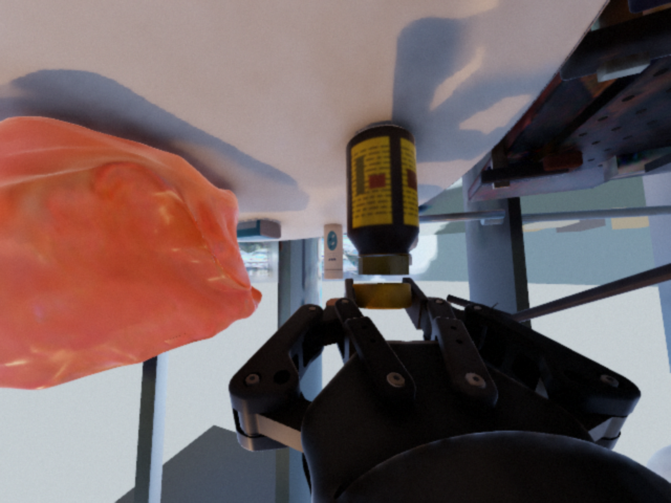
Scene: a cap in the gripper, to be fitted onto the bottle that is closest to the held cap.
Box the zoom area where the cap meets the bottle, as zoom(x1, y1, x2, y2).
zoom(330, 220, 440, 330)
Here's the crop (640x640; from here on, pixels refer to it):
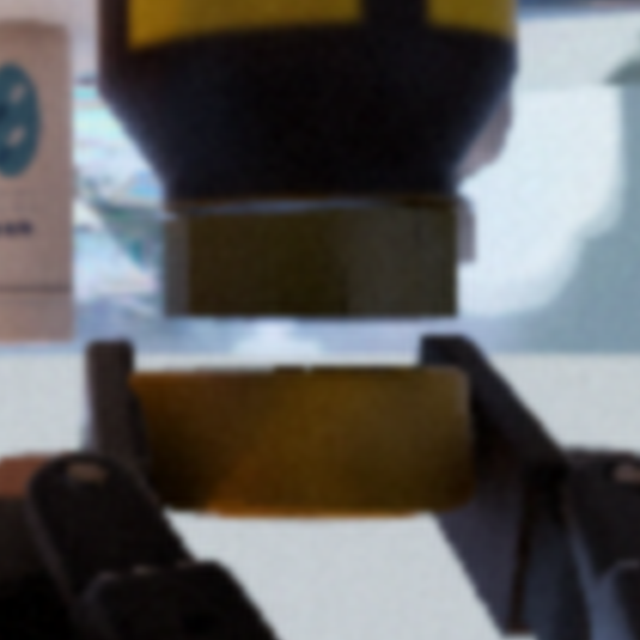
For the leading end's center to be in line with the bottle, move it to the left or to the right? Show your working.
Leading end at (290, 366), bottle at (308, 318)
Gap along the axis ≈ 6.0 mm
Pushed straight on, it lands at (289, 318)
Its miss has a component of 19.4 px to the left
Scale that way ≈ 8.16 px/mm
Offset = 19.4 / 8.16 = 2.4 mm
=> right
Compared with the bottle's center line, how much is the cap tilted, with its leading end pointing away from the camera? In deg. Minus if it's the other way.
+3
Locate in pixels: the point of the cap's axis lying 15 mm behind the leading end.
(294, 489)
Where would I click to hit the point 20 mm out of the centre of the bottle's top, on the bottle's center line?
(313, 481)
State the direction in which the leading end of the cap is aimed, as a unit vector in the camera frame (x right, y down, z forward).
[0.00, -0.99, 0.14]
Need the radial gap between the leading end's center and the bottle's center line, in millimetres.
2.4 mm
